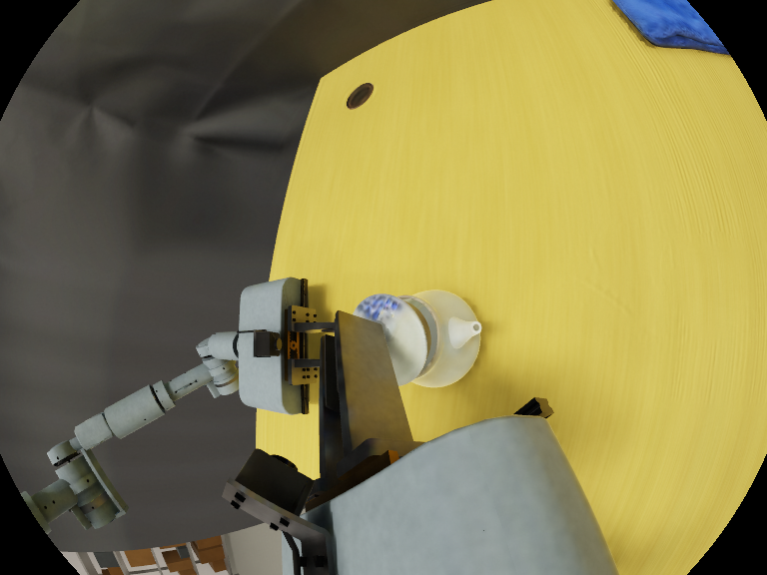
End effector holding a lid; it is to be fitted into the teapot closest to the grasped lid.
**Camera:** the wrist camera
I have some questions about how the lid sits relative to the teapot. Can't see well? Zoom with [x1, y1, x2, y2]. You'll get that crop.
[330, 280, 470, 420]
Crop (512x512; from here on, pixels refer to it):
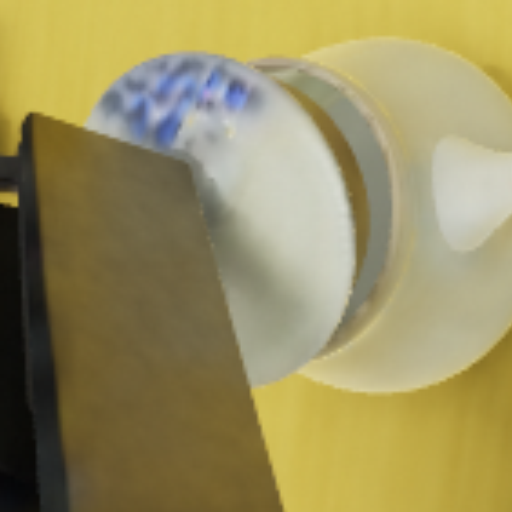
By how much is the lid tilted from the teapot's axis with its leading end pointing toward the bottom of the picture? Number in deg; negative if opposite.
-14
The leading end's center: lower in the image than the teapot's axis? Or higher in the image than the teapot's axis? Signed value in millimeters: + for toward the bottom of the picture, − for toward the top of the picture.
-1
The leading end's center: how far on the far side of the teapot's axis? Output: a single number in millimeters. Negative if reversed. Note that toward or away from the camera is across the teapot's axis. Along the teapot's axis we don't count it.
-3
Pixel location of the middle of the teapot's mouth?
(259, 211)
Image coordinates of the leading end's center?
(249, 206)
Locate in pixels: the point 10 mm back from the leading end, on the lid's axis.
(219, 218)
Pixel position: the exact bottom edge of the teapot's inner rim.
(252, 356)
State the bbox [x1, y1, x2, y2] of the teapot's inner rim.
[147, 66, 390, 355]
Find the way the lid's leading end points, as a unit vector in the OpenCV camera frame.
[0.60, -0.08, 0.80]
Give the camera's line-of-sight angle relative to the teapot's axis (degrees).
33
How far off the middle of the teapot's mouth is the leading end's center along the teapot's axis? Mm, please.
7 mm
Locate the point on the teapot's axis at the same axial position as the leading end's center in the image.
(238, 210)
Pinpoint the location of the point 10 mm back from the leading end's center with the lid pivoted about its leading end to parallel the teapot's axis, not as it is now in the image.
(219, 205)
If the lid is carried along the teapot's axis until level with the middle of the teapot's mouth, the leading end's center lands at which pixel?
(270, 207)
